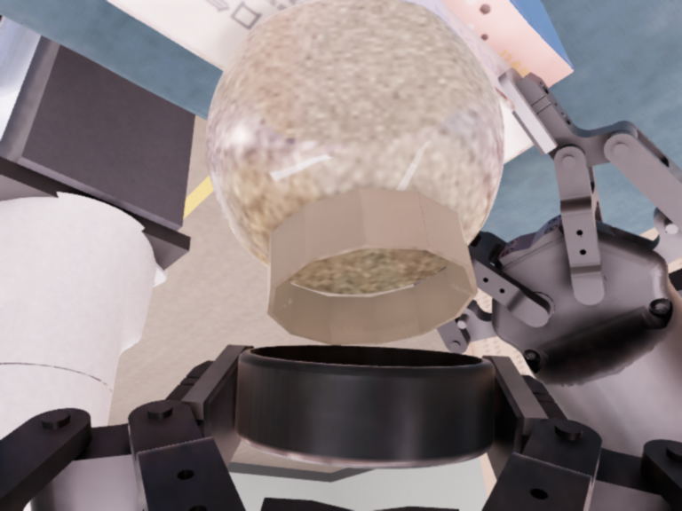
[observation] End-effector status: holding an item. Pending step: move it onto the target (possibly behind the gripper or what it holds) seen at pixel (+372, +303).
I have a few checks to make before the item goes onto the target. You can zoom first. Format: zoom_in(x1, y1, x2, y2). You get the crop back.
zoom_in(200, 121, 590, 511)
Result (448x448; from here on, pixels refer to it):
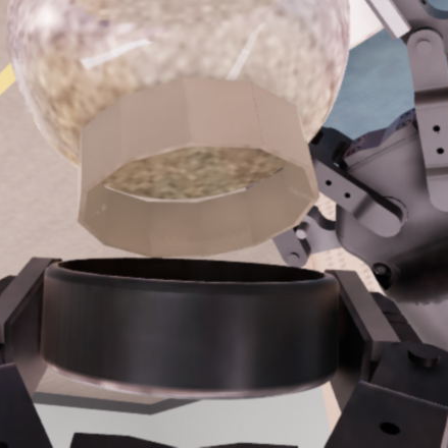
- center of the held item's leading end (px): [190, 267]
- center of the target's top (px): [198, 209]
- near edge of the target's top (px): [192, 142]
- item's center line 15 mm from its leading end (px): [188, 334]
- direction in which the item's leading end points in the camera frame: [0.04, -0.99, 0.10]
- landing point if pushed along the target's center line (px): [184, 210]

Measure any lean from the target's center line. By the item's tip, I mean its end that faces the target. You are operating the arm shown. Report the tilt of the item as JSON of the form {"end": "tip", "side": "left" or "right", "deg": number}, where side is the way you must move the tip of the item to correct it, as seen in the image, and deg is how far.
{"end": "tip", "side": "left", "deg": 8}

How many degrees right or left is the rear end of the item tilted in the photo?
8° left.

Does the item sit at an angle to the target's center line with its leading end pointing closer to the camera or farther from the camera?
closer

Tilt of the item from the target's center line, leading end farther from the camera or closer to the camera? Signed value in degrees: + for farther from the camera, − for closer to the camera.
-27

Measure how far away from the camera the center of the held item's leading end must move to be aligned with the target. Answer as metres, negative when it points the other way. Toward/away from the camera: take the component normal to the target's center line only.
0.0004
